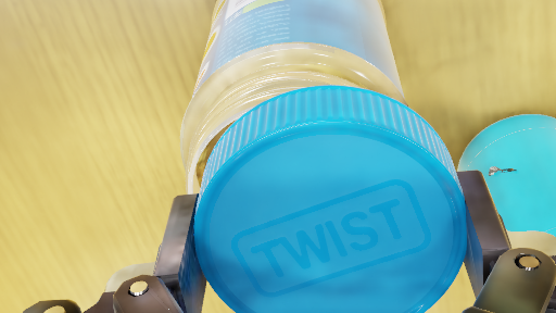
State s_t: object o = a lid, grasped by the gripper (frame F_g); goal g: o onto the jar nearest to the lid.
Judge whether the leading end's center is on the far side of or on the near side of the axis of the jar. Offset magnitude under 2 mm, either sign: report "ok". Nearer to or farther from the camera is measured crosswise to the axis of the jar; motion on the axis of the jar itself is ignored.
ok
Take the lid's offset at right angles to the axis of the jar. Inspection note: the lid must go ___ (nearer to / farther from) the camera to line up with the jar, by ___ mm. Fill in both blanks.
Farther from, 1 mm
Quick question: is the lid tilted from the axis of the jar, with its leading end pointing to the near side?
No
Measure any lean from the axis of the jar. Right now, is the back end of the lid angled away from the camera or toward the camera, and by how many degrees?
Toward the camera, 4 degrees
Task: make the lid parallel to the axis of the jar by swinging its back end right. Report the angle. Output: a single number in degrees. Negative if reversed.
0
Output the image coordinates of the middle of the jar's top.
[297, 196]
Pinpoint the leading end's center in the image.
[328, 202]
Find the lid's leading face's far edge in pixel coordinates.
[329, 299]
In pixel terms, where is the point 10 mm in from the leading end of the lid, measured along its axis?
[329, 222]
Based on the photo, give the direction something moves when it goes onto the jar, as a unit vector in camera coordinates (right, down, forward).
[0.03, -0.56, 0.83]
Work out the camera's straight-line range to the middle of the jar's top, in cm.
19.5 cm
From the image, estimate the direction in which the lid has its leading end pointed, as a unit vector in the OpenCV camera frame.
[0.03, -0.50, 0.87]
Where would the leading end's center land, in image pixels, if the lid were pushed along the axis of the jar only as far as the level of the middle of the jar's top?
[327, 193]
